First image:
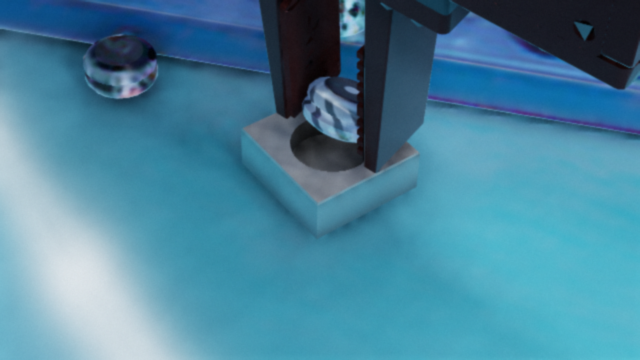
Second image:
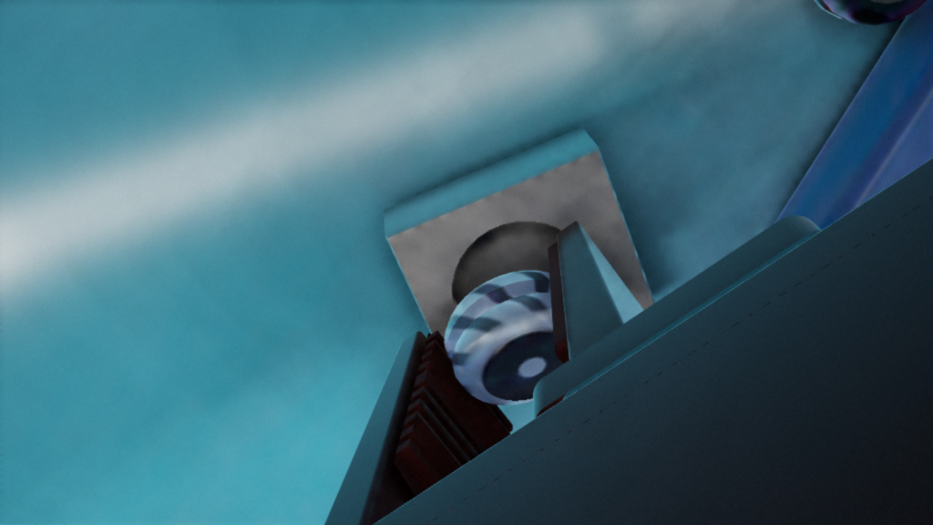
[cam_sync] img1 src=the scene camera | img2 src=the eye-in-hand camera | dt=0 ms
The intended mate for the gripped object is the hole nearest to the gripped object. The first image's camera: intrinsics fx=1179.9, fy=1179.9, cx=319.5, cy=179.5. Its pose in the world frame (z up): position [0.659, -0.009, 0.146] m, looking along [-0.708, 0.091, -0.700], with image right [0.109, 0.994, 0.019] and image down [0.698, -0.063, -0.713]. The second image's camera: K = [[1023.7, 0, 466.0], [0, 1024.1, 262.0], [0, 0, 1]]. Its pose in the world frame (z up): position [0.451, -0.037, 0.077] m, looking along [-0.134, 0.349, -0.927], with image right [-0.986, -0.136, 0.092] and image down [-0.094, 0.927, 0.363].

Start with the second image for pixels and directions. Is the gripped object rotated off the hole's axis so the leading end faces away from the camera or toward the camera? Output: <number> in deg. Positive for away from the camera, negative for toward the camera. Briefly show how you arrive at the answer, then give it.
If it were straight, the gripped object would be seen about 25° from end-on
It's seen about 50° from end-on
Its tail end leans 50 - 25 = 25° away from the camera, so its leading end points toward the camera
=> -25

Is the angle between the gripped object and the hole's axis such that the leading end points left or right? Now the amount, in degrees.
left, 4°
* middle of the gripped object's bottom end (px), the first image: [337, 128]
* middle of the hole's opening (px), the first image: [331, 142]
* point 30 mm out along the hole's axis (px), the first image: [334, 58]
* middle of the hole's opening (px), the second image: [522, 287]
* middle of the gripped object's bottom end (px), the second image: [507, 311]
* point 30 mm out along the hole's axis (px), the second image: [553, 371]
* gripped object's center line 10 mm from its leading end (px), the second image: [528, 358]
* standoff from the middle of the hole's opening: 8.4 mm
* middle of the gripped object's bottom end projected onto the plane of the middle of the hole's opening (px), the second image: [501, 290]
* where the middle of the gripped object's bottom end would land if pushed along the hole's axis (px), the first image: [336, 150]
